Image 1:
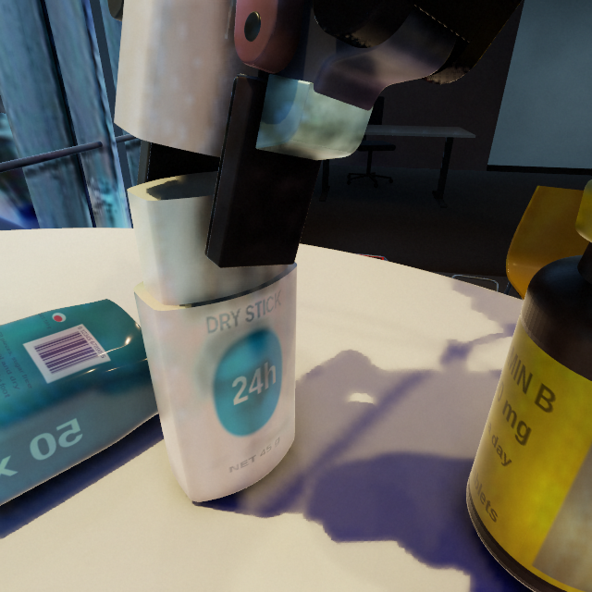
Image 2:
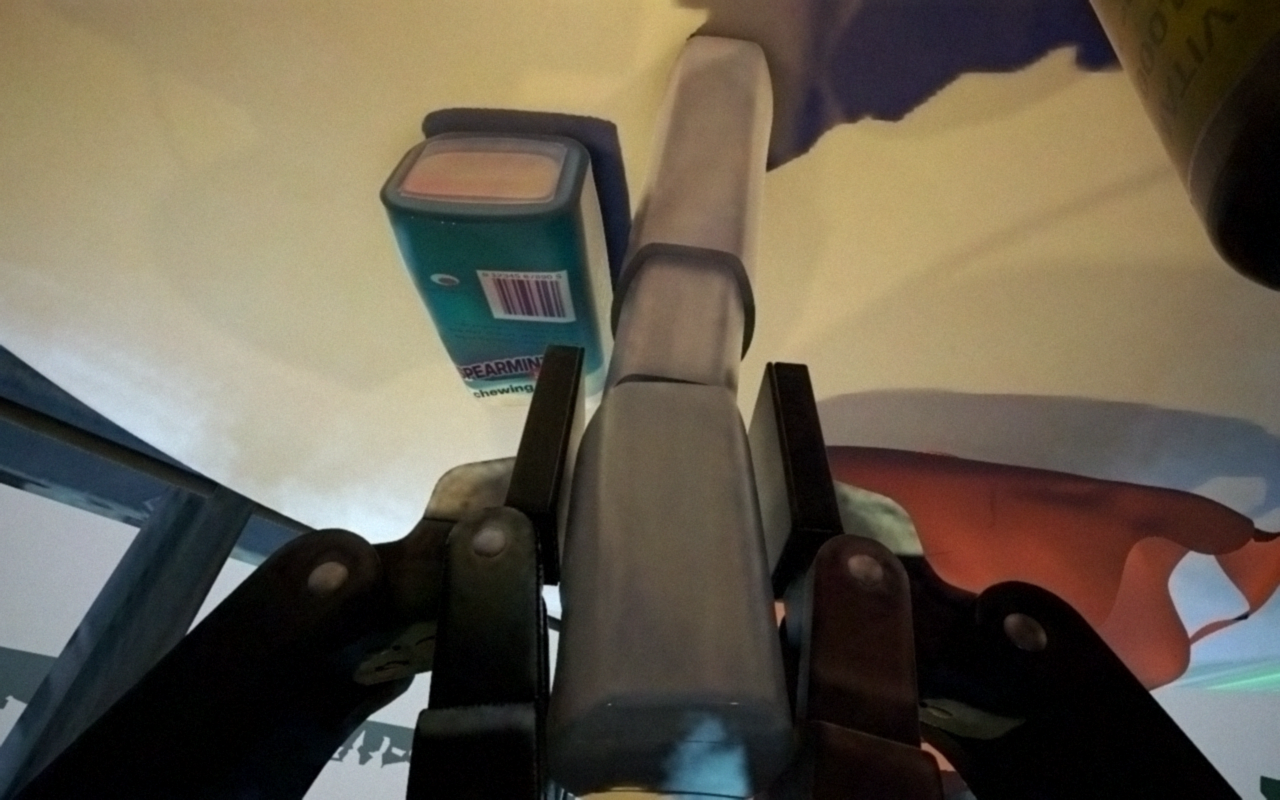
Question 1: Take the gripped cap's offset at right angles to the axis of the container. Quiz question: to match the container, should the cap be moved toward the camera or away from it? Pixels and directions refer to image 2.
Away from it
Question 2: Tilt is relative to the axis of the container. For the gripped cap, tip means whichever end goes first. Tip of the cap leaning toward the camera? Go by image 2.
No
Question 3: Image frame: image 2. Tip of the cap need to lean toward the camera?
Yes
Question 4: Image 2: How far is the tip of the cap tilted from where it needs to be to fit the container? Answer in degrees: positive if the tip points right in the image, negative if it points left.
-8°
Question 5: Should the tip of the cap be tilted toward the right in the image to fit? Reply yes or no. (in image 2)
yes
